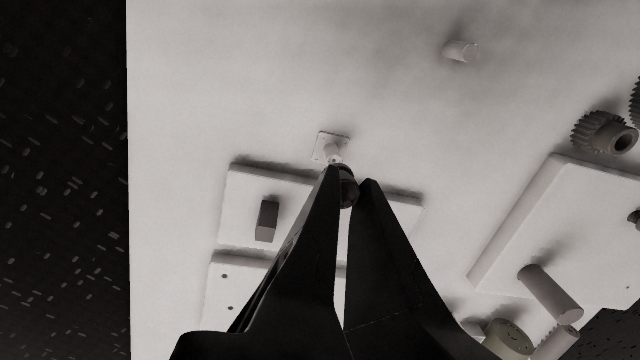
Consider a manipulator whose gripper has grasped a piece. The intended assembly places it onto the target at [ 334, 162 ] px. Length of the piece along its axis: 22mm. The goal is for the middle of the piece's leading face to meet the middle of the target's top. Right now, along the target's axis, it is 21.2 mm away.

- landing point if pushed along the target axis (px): [329, 157]
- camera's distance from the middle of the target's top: 14.9 cm
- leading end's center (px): [336, 178]
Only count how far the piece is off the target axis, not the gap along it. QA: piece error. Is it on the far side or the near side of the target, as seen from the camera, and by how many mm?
Near side, 3 mm
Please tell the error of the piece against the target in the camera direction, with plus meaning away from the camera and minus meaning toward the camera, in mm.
-3 mm
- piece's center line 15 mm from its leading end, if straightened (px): [342, 196]
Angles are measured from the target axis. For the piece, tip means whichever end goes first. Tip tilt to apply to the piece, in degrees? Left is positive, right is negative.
-3°
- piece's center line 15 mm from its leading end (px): [343, 194]
